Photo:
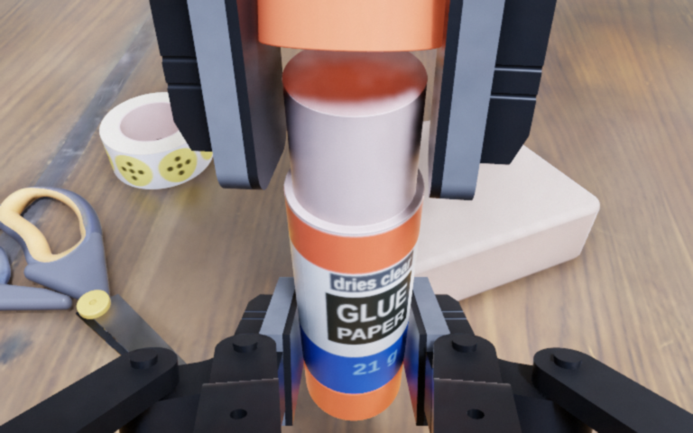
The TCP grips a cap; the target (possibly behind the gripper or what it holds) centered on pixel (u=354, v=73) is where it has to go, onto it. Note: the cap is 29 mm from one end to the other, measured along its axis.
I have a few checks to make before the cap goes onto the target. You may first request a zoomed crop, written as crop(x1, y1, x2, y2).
crop(230, 0, 560, 330)
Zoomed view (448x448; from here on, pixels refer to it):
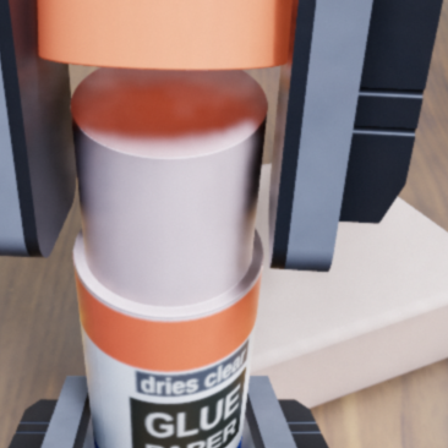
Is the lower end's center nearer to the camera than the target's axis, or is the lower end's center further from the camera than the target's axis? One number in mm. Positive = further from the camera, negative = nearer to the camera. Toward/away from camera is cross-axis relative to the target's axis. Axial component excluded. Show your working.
Lower end at [163, 58], target at [169, 99]
Gap along the axis ≈ 7.9 mm
Pushed straight on, it lands at [163, 120]
Its miss has a component of 20.3 px nearer to the camera
Scale that way ≈ 4.6 px/mm
Offset = 20.3 / 4.6 = 4.4 mm
Answer: -4.4
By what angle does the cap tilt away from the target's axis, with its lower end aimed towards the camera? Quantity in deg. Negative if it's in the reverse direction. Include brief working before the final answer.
If it were straight, the cap would be seen about 61° from end-on
It's seen about 85° from end-on
Its top leans 85 - 61 = 24° further from the camera, so its lower end points nearer to the camera
Answer: 24
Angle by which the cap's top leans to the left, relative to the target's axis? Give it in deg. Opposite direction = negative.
-1
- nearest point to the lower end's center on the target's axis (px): [169, 38]
